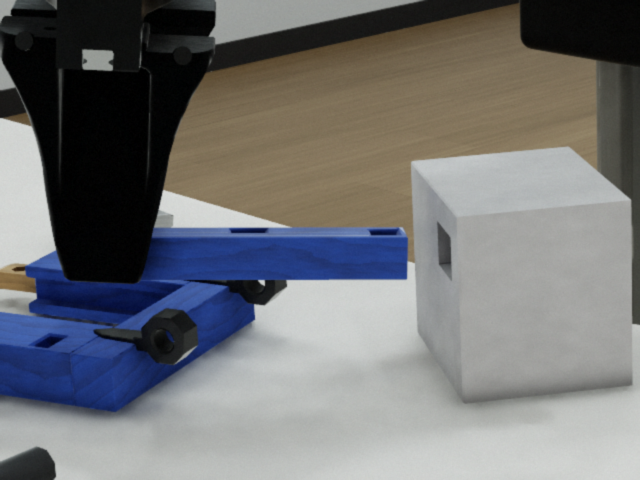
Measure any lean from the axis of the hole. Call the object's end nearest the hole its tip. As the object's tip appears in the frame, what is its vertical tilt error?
Tip tilted down
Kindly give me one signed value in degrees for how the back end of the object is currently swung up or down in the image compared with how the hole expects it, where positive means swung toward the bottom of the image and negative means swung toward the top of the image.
-6°
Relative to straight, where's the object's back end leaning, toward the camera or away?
It's leaning away from the camera.
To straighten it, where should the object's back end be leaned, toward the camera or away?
It should be leaned toward the camera.
